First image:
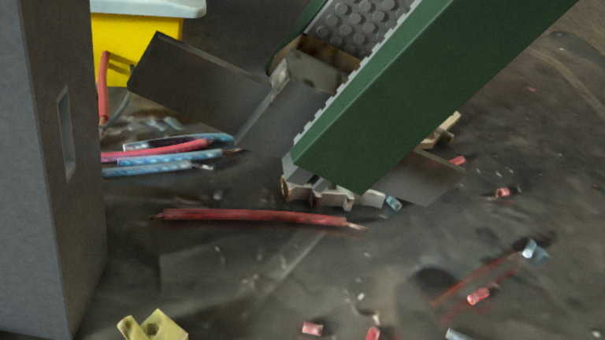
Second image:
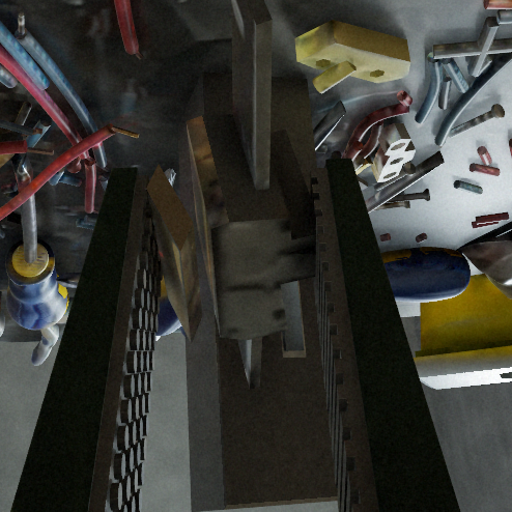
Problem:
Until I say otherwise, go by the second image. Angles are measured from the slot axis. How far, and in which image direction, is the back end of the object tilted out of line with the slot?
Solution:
15° to the left

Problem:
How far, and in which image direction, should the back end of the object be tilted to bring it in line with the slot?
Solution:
15° to the right

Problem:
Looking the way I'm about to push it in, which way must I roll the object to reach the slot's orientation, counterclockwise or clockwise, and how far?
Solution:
Clockwise, 5°.

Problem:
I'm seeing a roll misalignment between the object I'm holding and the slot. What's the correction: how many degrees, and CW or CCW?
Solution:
5° CW

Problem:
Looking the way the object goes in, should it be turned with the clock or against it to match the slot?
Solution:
With it

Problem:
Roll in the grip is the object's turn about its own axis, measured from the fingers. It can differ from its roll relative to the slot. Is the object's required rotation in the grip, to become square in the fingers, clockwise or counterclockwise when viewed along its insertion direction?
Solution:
Clockwise

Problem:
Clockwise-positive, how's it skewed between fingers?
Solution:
-11°

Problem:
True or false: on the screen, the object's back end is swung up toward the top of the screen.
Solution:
True

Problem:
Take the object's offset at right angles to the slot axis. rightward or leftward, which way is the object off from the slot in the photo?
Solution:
leftward

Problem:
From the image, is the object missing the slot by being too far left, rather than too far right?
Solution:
Yes

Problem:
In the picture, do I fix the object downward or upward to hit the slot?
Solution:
Fix it upward in the picture.
